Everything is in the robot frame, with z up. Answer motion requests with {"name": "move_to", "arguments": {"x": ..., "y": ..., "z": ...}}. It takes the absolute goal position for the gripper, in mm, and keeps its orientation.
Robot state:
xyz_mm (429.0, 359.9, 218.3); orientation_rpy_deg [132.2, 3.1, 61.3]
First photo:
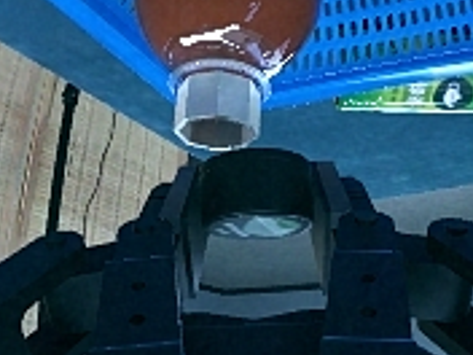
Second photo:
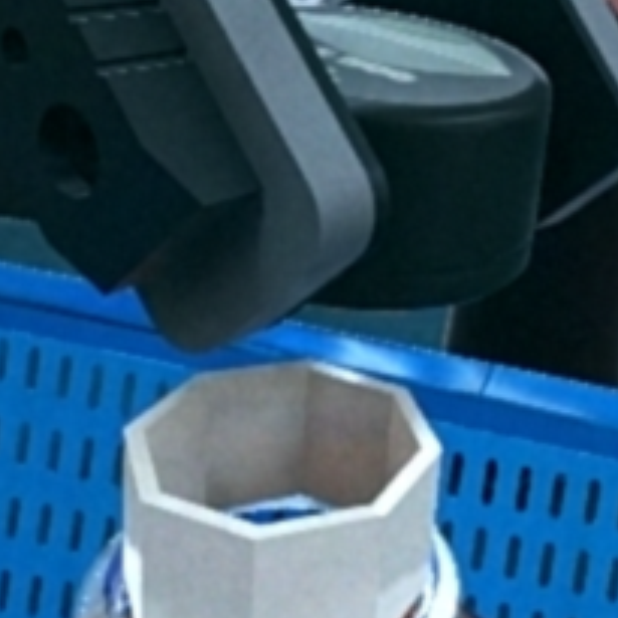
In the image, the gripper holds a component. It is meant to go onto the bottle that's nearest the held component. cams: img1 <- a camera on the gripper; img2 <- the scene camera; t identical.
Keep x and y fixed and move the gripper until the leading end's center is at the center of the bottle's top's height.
{"name": "move_to", "arguments": {"x": 429.0, "y": 359.9, "z": 205.4}}

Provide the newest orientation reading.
[132.2, 3.1, 61.3]

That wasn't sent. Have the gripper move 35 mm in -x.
{"name": "move_to", "arguments": {"x": 394.0, "y": 359.9, "z": 218.3}}
